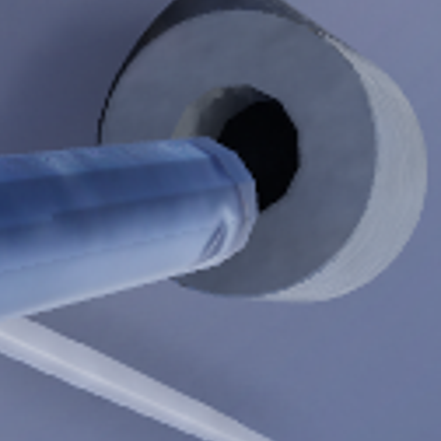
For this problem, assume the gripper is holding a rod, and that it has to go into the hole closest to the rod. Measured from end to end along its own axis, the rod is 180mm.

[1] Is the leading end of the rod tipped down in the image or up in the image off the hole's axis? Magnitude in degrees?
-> Up, 7°
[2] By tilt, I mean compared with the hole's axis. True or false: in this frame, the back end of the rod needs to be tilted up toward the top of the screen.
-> True
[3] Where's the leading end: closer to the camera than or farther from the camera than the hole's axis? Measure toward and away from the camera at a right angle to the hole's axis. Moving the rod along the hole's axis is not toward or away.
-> Closer
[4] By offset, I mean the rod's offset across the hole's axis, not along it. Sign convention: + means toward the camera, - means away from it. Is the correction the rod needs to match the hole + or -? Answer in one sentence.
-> The correction is -.
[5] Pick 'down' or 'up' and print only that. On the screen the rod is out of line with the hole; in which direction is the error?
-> down
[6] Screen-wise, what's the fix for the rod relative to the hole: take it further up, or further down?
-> Take it further up on the screen.
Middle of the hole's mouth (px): [234, 150]
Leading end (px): [195, 201]
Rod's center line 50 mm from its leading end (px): [12, 234]
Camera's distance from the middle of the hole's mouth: 26.6 cm
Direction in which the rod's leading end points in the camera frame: [0.45, 0.07, 0.89]
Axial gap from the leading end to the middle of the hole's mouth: 22 mm
